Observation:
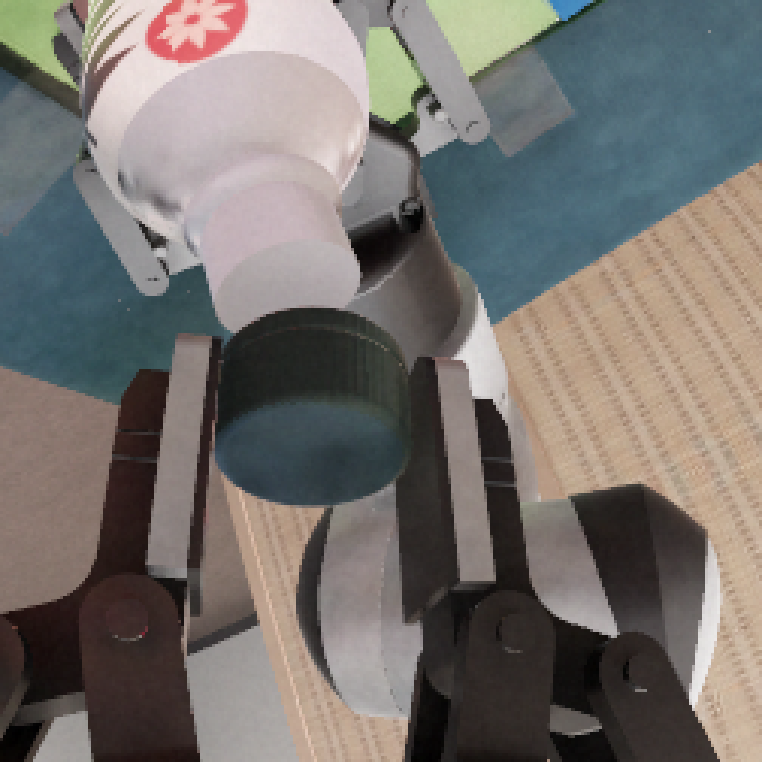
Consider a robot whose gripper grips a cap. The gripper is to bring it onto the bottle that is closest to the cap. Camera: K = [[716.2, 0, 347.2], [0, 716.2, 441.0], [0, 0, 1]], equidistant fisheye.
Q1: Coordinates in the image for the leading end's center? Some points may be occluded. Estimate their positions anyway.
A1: (311, 373)

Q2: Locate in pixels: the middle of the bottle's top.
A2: (288, 293)

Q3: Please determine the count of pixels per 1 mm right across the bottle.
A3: 5.6

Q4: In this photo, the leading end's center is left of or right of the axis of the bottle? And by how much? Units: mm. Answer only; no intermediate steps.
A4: 0 mm

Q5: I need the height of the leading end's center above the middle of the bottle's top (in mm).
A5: 17

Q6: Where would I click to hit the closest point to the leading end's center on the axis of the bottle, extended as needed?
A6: (314, 371)

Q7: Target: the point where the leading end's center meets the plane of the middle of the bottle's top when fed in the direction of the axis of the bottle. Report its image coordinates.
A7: (286, 295)

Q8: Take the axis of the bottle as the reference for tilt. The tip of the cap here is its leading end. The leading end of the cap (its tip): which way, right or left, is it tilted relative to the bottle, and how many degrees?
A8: Right, 13°

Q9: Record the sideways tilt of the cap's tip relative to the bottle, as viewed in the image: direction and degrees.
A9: Right, 13°

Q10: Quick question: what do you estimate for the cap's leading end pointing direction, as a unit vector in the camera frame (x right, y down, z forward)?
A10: [-0.04, -0.82, 0.57]

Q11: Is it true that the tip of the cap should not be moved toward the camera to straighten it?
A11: No

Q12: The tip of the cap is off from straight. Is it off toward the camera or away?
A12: away

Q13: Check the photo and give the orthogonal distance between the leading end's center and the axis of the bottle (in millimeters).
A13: 1
